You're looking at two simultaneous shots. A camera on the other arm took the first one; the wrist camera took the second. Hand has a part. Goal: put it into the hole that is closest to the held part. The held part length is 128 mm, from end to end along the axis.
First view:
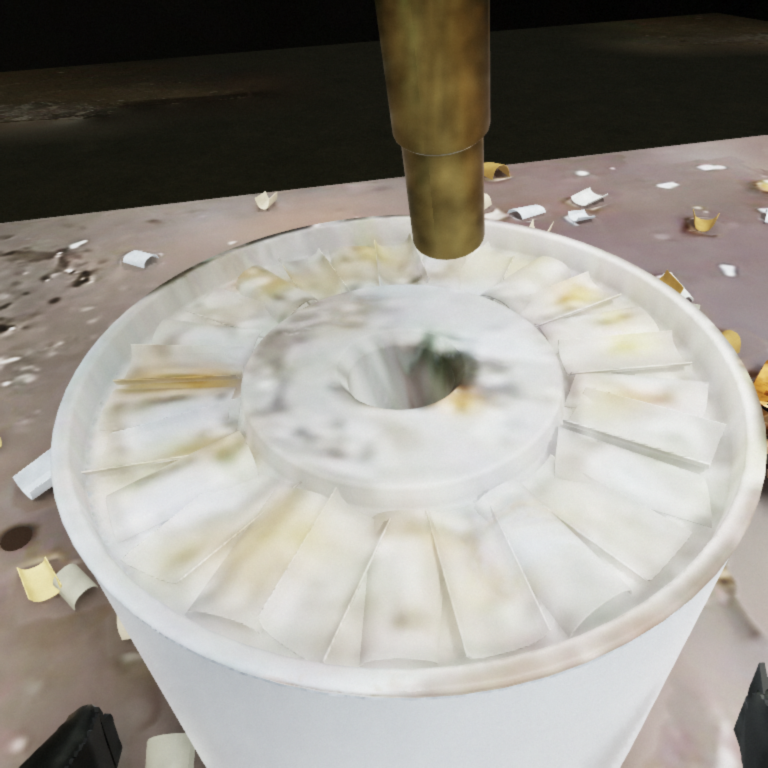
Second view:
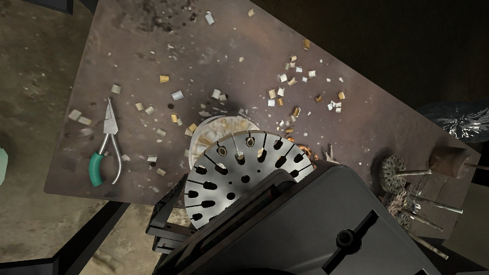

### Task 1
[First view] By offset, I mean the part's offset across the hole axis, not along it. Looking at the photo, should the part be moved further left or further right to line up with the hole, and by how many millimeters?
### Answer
Further left, 9.4 mm
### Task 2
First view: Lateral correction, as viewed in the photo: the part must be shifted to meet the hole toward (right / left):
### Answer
Left
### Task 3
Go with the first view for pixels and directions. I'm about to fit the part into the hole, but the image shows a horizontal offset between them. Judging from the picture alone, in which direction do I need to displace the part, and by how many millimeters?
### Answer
Left, 9.4 mm.
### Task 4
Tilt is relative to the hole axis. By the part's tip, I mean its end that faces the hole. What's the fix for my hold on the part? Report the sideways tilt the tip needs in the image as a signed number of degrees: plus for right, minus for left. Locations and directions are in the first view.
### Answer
-5°
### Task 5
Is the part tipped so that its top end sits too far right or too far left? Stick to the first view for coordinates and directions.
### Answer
left
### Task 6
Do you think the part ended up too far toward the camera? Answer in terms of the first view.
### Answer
No
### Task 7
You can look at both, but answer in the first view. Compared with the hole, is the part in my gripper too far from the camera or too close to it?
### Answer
It's too far from the camera.
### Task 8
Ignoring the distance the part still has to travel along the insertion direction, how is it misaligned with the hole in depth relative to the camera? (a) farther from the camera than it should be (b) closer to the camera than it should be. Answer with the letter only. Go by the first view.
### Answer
a
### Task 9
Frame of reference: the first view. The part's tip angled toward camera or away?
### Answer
away
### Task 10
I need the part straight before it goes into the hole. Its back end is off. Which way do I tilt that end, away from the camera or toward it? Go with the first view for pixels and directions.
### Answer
Away from the camera.
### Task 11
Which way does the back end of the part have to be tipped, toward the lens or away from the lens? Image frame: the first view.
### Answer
Away from the lens
